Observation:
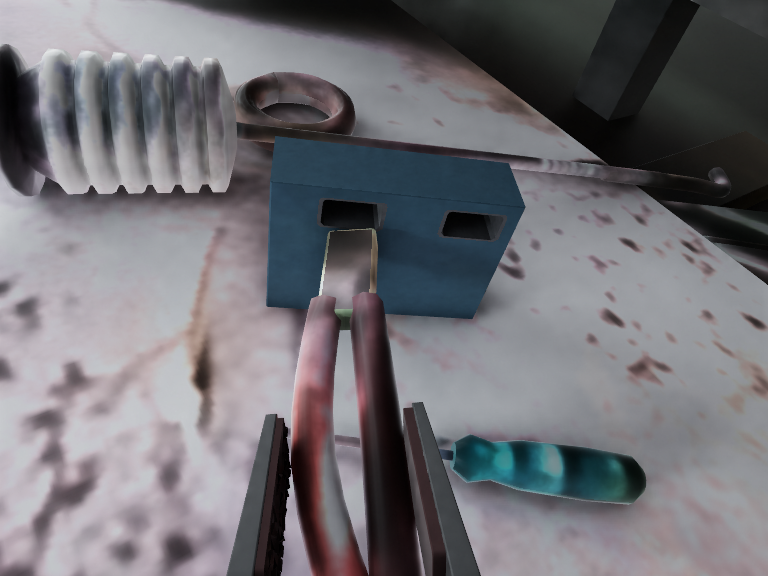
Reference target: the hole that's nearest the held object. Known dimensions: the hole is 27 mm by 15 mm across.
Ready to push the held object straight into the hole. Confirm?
No. Swing the held object's rear end 5 degrees further from the camera, pivoting on its leading end. Roll it 15 degrees clockwise, as seen from its rear end. Move the held object 11 mm nearer to the camera. Then guide it straight in.
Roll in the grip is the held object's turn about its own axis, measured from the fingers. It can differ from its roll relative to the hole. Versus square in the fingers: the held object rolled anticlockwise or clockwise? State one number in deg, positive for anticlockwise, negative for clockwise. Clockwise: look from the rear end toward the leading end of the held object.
5
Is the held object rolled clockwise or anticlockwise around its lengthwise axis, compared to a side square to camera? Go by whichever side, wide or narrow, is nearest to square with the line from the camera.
Anticlockwise
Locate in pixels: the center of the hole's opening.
(351, 215)
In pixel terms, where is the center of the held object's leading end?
(351, 237)
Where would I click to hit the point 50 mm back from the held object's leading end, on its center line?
(353, 316)
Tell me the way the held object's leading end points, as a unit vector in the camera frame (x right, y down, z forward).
[-0.06, -0.69, 0.72]
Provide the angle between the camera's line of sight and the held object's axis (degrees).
38 degrees
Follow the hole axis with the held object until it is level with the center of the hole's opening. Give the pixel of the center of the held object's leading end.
(351, 234)
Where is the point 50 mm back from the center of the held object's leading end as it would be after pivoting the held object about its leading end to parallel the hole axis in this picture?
(355, 323)
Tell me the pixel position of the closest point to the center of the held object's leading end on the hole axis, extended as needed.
(351, 219)
